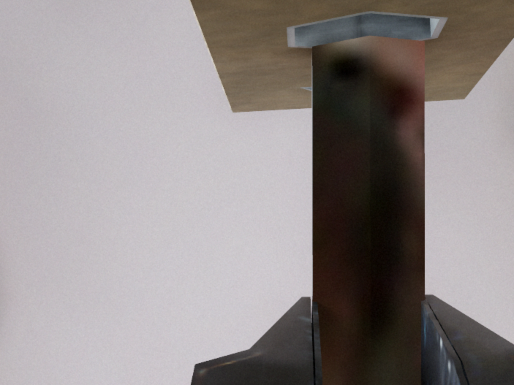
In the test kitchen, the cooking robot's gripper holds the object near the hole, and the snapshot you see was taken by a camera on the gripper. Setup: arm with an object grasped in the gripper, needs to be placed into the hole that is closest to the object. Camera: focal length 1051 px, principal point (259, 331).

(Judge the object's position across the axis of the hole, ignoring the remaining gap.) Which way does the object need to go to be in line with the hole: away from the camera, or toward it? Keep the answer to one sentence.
It needs to go toward the camera.
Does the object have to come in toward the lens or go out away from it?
in
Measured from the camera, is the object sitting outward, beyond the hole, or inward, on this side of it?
Outward
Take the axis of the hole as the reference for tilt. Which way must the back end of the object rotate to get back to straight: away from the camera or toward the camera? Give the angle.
Away from the camera, 2°
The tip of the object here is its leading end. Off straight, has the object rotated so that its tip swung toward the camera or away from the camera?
Away from the camera
